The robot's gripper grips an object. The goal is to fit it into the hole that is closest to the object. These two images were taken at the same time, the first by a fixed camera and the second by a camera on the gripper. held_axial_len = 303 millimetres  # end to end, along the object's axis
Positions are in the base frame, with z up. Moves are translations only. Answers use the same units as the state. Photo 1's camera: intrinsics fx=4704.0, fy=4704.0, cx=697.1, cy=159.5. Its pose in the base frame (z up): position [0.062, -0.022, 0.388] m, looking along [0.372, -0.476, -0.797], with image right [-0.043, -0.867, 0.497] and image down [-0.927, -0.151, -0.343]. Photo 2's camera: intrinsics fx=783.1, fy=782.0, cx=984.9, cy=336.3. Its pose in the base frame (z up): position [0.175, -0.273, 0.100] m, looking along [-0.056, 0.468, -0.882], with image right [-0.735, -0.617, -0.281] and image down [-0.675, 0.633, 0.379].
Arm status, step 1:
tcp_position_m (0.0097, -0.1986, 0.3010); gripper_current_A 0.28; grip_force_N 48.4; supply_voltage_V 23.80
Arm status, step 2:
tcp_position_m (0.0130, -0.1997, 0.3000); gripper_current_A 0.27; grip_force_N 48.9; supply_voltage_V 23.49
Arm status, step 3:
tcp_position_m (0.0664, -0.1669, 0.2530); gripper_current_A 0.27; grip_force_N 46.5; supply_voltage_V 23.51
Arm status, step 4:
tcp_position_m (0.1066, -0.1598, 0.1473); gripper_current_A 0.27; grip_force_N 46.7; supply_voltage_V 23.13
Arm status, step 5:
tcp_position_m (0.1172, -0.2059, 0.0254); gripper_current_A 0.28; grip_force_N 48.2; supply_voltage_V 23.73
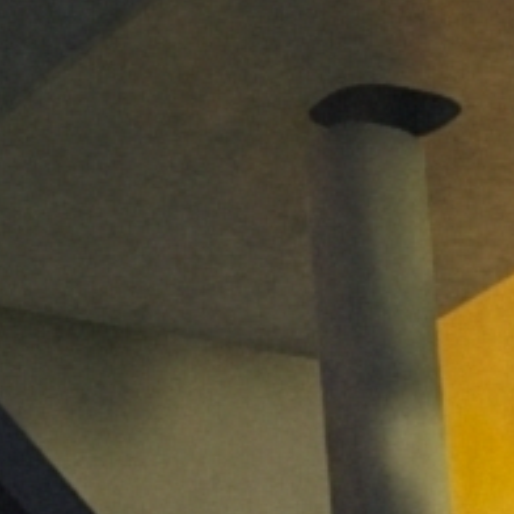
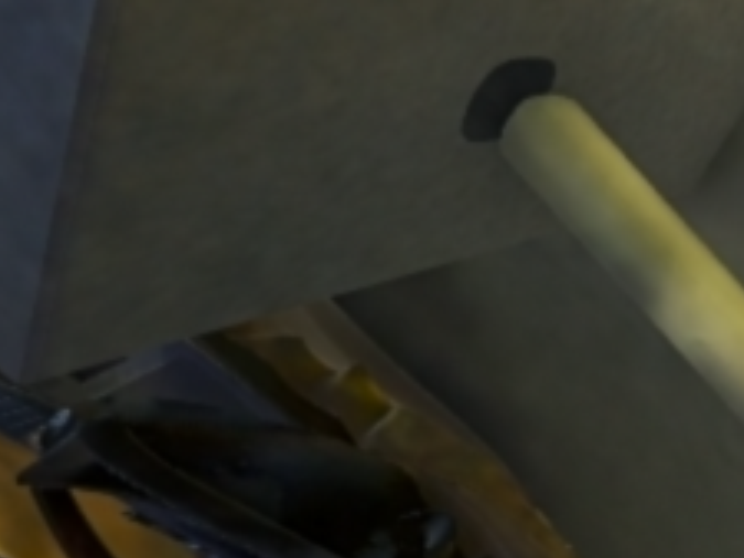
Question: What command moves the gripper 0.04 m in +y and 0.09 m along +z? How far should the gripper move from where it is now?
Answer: (0.0000, 0.0400, 0.0900)

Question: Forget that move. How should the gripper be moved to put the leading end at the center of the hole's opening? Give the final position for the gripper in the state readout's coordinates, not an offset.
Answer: (0.1199, -0.2074, 0.0272)
